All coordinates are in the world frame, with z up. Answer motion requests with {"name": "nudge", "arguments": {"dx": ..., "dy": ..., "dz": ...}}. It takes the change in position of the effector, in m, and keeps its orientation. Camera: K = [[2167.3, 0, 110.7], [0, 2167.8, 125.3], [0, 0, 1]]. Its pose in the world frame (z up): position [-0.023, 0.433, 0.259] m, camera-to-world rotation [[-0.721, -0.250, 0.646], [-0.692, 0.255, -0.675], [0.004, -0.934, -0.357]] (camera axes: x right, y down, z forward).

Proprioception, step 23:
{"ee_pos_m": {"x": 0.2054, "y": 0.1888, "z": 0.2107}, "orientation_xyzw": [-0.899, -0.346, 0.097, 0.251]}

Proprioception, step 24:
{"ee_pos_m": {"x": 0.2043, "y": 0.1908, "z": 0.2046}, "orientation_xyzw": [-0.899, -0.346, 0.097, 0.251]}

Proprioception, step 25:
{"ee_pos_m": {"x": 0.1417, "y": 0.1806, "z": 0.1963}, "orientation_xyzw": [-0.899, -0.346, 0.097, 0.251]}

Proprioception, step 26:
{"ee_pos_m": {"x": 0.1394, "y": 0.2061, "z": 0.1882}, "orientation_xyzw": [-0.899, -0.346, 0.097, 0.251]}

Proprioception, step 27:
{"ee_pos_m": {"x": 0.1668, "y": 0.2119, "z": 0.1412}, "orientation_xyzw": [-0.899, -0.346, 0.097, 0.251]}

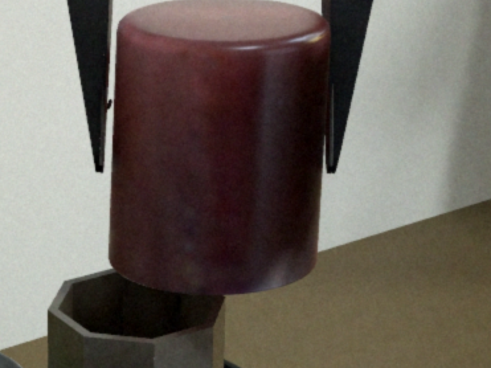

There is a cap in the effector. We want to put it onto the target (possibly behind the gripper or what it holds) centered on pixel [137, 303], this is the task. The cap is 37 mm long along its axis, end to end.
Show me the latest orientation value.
[-0.899, -0.346, 0.097, 0.251]
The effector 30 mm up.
{"name": "nudge", "arguments": {"dx": 0.0000, "dy": 0.0000, "dz": 0.0300}}
